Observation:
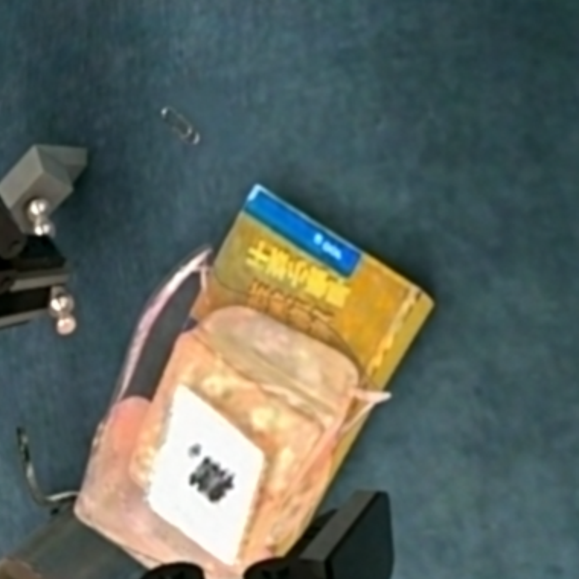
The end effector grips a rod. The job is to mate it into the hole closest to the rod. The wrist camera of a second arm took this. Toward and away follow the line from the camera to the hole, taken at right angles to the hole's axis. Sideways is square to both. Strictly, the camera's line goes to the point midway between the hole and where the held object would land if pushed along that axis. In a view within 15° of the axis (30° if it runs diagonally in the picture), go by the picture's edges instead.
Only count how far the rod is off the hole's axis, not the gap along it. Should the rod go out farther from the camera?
Yes
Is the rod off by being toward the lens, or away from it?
Toward the lens, 4.0 mm.
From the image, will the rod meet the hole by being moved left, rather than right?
Yes
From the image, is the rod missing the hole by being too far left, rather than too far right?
No
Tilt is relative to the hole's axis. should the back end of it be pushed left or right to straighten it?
right
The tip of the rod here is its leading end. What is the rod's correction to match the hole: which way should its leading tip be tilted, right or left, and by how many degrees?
Left, 5 degrees
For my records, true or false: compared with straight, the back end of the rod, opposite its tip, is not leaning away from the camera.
True
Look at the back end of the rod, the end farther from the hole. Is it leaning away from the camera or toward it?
Toward it
